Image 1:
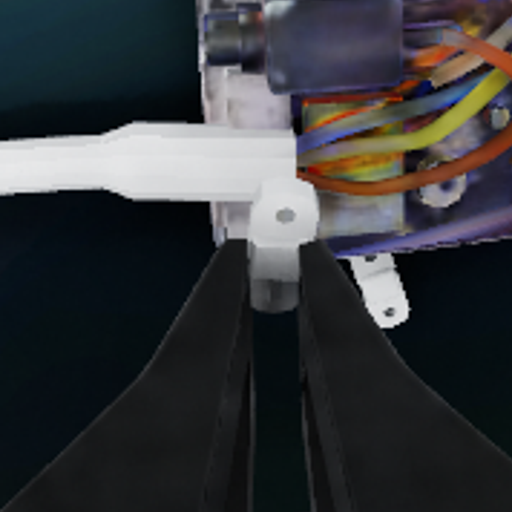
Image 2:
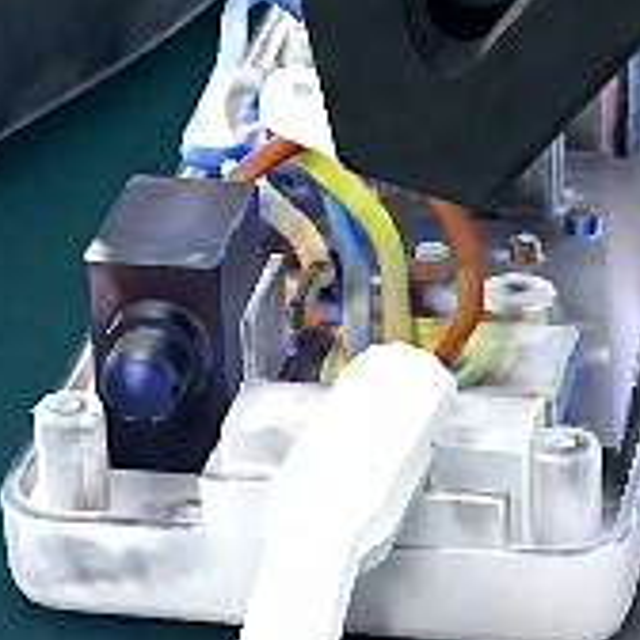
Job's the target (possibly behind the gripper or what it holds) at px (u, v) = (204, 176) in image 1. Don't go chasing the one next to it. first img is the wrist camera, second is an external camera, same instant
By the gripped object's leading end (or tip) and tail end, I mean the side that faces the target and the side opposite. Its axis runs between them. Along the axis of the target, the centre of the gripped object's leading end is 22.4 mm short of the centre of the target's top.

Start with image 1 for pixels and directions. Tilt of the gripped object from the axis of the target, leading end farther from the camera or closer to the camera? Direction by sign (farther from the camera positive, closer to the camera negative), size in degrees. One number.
-16
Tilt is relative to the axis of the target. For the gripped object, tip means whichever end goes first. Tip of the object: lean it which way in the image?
Left
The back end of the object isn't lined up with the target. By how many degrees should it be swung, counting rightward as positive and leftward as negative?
+6°
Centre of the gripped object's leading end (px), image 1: (278, 240)
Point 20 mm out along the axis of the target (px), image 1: (206, 237)
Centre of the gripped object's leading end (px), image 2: (368, 145)
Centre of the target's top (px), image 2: (357, 409)
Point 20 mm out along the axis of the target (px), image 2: (350, 213)
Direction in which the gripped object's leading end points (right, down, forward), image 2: [-0.20, 0.75, 0.63]
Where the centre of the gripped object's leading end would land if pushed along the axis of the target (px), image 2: (375, 364)
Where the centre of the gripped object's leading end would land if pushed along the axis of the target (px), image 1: (264, 172)
